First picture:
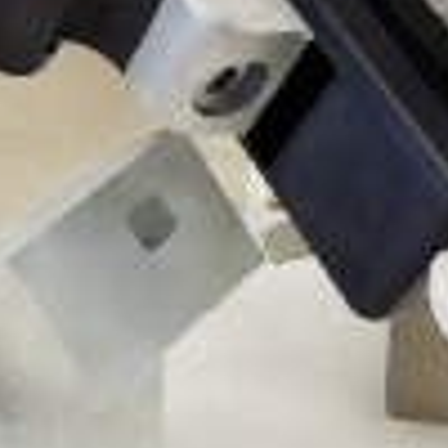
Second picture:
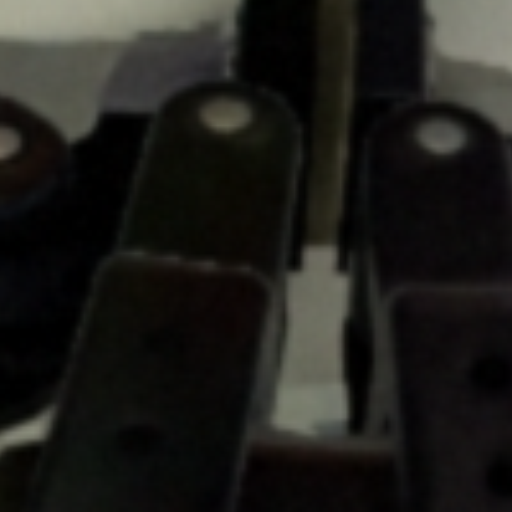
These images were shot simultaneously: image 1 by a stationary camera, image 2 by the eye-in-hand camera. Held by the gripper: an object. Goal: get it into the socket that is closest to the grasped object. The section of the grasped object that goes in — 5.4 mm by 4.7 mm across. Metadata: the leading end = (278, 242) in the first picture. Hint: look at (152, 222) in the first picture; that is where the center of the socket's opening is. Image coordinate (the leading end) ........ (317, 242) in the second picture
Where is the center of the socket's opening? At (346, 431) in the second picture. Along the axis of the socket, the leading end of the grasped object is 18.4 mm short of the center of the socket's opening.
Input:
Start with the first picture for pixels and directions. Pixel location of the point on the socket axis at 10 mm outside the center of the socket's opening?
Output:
(196, 207)

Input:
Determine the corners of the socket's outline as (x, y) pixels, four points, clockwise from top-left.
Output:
(122, 216), (156, 189), (180, 227), (147, 255)

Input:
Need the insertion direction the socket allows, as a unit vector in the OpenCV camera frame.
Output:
[-0.49, 0.21, 0.85]

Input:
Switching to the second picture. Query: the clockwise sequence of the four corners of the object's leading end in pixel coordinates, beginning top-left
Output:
(288, 236), (337, 238), (347, 248), (297, 247)

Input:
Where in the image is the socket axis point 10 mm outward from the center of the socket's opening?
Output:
(355, 340)

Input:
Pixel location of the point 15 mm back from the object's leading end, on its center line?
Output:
(329, 102)

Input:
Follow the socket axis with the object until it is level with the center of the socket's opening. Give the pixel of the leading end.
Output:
(303, 406)

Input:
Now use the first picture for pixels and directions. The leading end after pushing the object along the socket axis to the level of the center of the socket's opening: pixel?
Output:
(191, 267)

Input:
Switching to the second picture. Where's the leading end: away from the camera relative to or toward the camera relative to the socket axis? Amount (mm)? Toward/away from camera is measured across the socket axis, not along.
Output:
away, 6.7 mm

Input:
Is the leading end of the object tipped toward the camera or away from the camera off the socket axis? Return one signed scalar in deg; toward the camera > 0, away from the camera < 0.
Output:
1.0

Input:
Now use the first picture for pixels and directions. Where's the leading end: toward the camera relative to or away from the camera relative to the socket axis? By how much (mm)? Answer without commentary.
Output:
away, 3.9 mm

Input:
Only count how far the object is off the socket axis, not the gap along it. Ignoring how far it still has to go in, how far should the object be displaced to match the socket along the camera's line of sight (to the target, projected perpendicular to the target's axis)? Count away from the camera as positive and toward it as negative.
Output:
-3.9 mm
